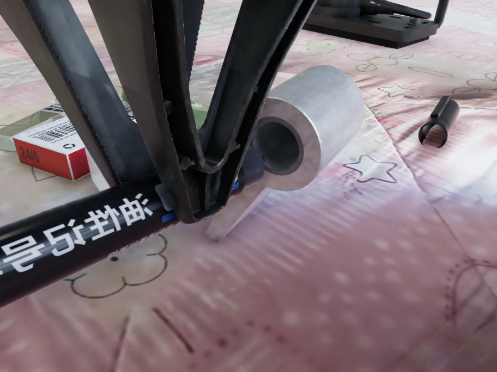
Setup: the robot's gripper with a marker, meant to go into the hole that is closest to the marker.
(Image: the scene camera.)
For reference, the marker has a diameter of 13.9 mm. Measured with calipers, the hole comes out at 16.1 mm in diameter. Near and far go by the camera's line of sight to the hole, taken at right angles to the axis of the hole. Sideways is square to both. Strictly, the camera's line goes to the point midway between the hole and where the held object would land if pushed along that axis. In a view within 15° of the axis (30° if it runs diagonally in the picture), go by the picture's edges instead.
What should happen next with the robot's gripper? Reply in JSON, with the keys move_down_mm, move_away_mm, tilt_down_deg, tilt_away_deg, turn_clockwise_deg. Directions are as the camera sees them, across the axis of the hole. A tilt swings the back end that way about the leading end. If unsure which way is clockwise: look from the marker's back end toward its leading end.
{"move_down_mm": -0.6, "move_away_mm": -4.4, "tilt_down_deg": 10, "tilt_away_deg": -1, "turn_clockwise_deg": 0}
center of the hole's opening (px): (275, 146)
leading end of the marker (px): (263, 158)
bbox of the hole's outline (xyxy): [252, 121, 298, 170]
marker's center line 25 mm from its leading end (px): (209, 181)
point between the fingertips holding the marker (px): (171, 204)
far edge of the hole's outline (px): (259, 159)
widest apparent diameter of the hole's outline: 52 px
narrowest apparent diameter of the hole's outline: 42 px
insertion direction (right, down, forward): [0.43, -0.49, 0.76]
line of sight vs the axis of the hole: 36°
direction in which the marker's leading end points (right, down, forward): [0.54, -0.35, 0.76]
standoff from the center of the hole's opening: 0.3 cm
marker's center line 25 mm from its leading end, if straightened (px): (219, 193)
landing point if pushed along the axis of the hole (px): (267, 155)
